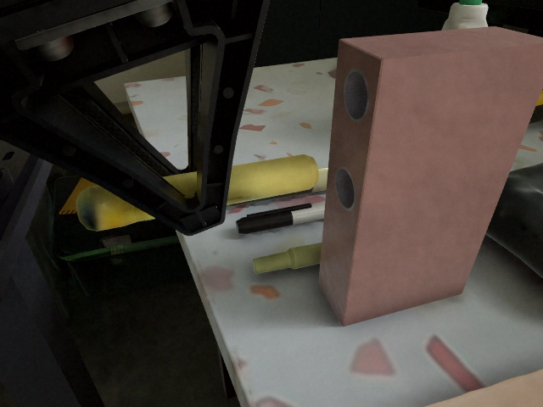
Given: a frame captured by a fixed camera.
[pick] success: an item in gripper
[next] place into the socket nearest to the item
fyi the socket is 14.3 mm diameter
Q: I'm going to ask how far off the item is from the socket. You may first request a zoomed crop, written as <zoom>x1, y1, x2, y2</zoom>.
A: <zoom>190, 70, 390, 270</zoom>
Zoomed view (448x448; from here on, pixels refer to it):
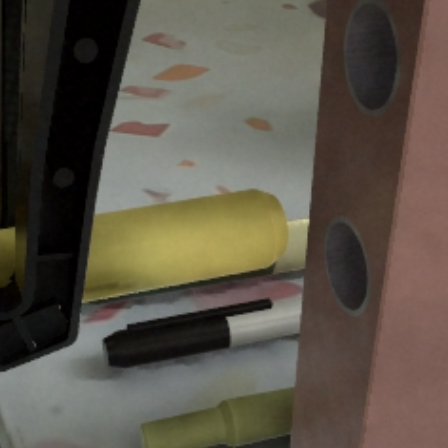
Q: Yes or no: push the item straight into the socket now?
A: No. Move the item 8 mm down in the image and 2 mm toward the camera. Then guide it straight in.
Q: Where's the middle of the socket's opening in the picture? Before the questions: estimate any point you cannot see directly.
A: (346, 266)
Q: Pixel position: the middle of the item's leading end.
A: (275, 225)
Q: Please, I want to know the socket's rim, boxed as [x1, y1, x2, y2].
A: [326, 222, 367, 309]
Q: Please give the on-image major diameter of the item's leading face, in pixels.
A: 71 px
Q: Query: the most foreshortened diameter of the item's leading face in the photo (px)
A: 27 px
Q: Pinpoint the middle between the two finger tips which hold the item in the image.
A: (24, 302)
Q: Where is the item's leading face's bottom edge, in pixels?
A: (282, 260)
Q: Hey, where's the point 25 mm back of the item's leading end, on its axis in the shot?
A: (126, 251)
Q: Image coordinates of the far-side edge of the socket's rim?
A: (328, 268)
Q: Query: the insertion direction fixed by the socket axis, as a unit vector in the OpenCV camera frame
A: [0.95, -0.18, 0.24]
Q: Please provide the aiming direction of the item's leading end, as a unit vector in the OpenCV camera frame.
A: [0.95, -0.18, 0.26]
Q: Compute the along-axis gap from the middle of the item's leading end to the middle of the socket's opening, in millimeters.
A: 10 mm
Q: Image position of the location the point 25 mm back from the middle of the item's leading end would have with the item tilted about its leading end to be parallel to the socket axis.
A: (125, 251)
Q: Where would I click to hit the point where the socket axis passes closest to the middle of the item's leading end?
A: (289, 276)
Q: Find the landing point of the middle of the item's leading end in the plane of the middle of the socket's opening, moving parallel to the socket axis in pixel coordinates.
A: (331, 216)
